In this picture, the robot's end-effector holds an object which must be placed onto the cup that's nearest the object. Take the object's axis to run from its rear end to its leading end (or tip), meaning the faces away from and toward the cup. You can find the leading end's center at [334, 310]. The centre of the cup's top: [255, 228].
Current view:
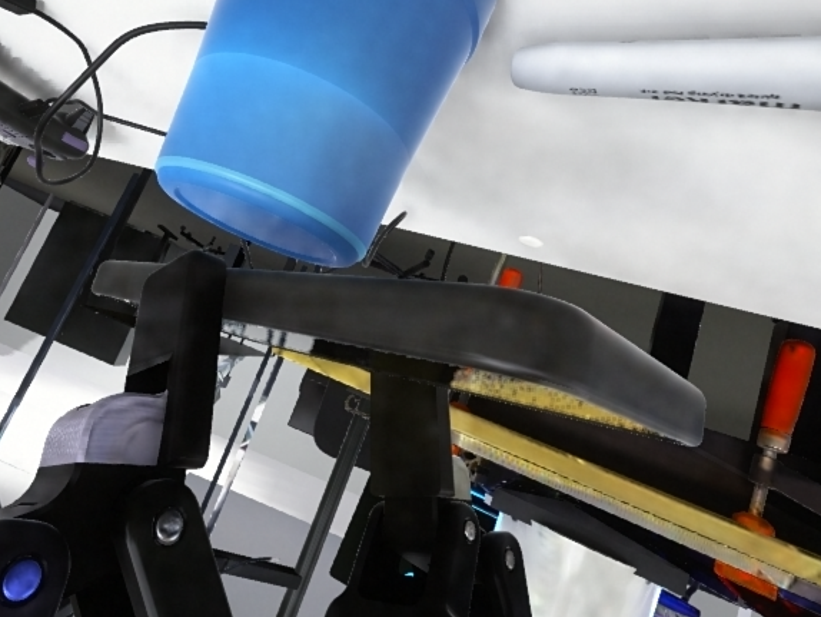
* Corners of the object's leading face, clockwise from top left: [93, 256], [558, 282], [717, 395], [271, 318]
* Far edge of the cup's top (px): [256, 245]
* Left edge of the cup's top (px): [156, 186]
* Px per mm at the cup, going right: 3.9
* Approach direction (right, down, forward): [0.37, -0.91, 0.19]
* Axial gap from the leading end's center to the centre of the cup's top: 13.2 mm
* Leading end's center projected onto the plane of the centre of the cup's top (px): [354, 258]
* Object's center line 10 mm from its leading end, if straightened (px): [318, 351]
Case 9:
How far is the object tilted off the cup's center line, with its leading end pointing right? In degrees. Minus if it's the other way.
-6.5
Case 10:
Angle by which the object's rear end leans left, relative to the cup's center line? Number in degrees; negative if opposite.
-6.5
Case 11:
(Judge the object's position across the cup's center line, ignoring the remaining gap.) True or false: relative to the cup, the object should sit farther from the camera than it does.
True
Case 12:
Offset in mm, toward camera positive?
13.9 mm
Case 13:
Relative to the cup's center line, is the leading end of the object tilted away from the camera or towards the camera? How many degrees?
2.3° away
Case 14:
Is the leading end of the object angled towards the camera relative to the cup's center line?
No
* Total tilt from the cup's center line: 6.9°
